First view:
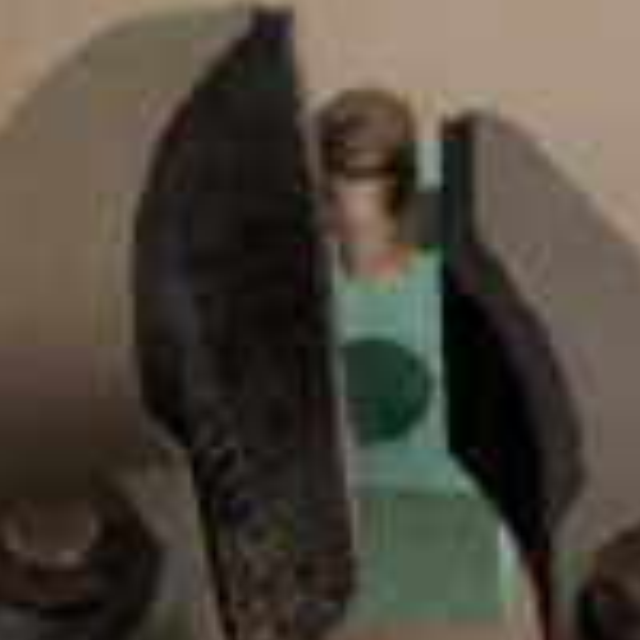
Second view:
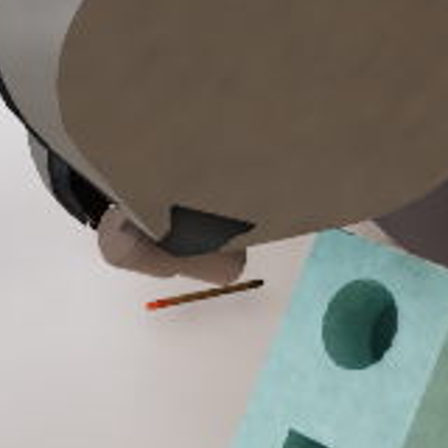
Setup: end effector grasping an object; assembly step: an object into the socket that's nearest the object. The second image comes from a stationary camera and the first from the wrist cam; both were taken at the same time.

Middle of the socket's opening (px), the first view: [368, 390]
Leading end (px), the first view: [377, 261]
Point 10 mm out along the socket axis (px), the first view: [359, 321]
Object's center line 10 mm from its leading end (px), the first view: [370, 174]
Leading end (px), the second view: [230, 260]
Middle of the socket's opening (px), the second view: [359, 324]
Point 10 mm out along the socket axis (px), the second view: [305, 308]
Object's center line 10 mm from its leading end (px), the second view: [163, 242]
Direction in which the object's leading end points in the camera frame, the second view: [0.51, 0.23, 0.83]
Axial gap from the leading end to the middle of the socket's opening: 21 mm
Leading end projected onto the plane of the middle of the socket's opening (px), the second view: [351, 298]
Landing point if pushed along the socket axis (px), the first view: [395, 416]

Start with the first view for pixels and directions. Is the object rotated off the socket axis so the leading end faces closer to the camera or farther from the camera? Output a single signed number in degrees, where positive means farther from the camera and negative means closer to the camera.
-1.5

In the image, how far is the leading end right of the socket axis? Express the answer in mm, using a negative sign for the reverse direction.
2

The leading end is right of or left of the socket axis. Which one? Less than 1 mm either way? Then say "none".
Right

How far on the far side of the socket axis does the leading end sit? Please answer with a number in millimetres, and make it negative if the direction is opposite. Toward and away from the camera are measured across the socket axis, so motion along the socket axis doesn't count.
-3

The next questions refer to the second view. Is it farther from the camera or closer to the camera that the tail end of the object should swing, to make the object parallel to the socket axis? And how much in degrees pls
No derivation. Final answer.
0.9 deg closer
